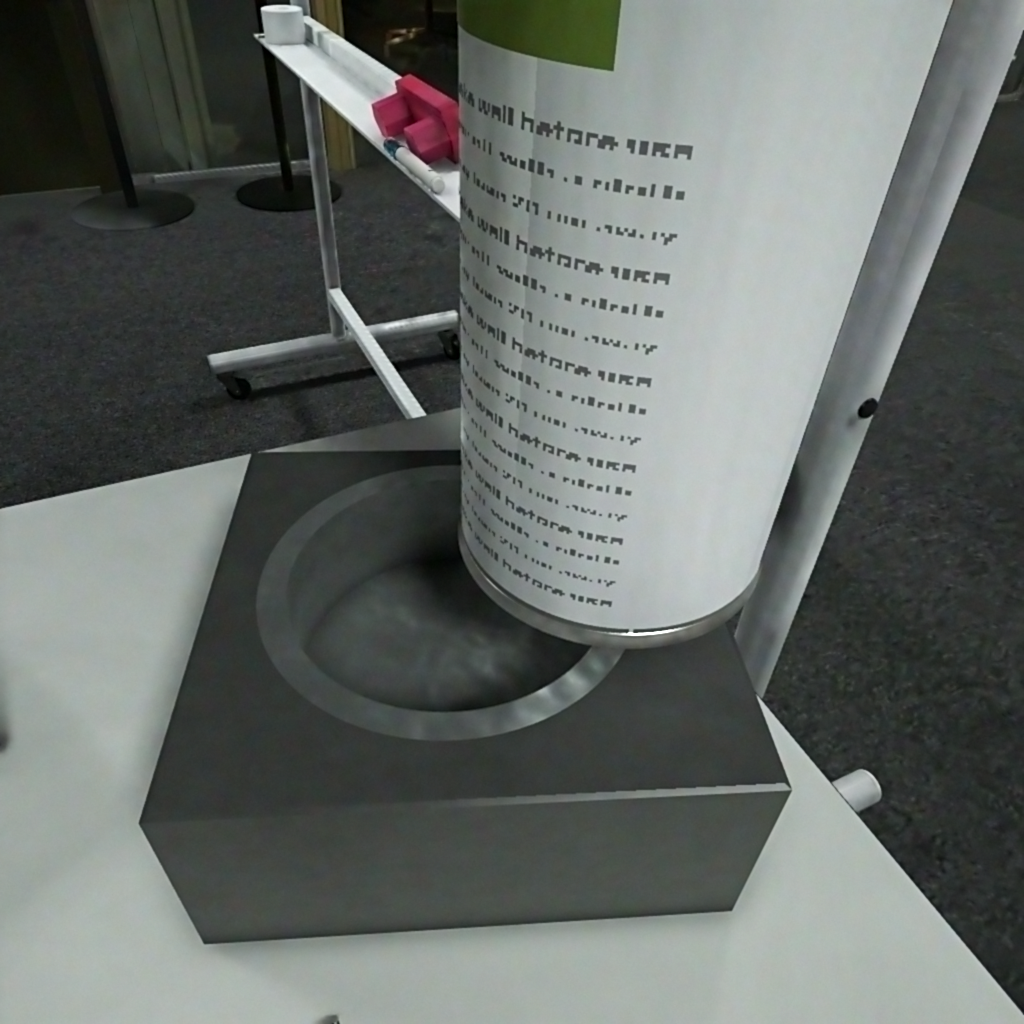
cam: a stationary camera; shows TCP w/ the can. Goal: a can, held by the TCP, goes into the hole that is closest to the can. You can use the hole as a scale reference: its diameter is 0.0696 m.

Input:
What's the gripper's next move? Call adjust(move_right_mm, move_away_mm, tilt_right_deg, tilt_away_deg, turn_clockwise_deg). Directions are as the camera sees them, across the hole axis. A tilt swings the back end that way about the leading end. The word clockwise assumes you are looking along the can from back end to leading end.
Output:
adjust(-33.7, -8.7, 0, 1, 0)

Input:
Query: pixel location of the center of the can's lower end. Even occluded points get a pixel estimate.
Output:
[608, 530]

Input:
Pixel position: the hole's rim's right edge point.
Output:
[609, 589]

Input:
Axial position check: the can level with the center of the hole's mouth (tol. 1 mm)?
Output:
No

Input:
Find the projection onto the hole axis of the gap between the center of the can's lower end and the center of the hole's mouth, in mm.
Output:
9.1 mm

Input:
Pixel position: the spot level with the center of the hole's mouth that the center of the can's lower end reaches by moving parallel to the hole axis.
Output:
[603, 561]

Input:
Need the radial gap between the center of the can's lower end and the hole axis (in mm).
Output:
34.8 mm
